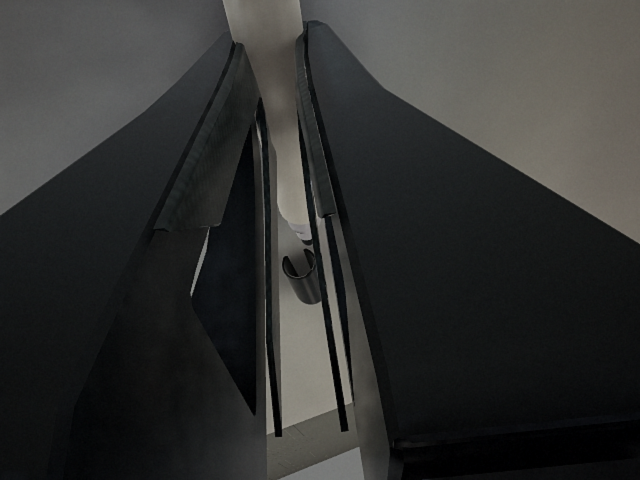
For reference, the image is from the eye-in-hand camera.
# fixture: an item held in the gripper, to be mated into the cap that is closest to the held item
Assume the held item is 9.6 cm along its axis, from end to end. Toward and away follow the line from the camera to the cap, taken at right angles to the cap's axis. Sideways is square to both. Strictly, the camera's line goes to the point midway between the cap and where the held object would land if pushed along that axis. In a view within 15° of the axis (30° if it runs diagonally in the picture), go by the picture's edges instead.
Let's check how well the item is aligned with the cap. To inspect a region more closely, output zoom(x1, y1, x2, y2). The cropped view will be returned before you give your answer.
zoom(230, 160, 390, 320)
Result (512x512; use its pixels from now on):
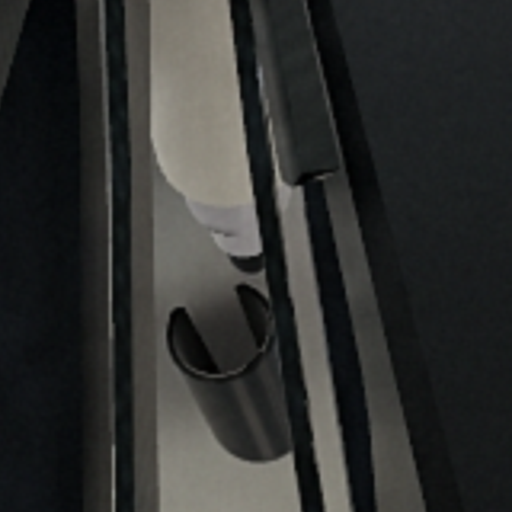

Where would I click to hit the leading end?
(254, 269)

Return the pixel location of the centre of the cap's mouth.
(220, 328)

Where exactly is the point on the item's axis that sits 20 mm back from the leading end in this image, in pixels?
(229, 146)

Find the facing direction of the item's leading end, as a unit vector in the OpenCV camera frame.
[0.07, 0.46, 0.88]

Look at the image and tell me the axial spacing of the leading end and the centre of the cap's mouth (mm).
15.1 mm

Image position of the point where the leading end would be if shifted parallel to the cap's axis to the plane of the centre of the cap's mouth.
(284, 344)

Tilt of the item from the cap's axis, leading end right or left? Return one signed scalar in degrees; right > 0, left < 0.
-5

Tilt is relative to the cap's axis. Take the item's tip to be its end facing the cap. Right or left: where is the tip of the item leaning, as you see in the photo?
left

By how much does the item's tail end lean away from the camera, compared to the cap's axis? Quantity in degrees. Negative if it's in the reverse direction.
-2

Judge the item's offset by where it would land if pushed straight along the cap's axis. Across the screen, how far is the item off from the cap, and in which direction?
4.8 mm to the right

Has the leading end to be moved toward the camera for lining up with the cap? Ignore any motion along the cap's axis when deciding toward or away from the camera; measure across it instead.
No

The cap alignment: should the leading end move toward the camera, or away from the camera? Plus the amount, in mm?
Away, 4.2 mm
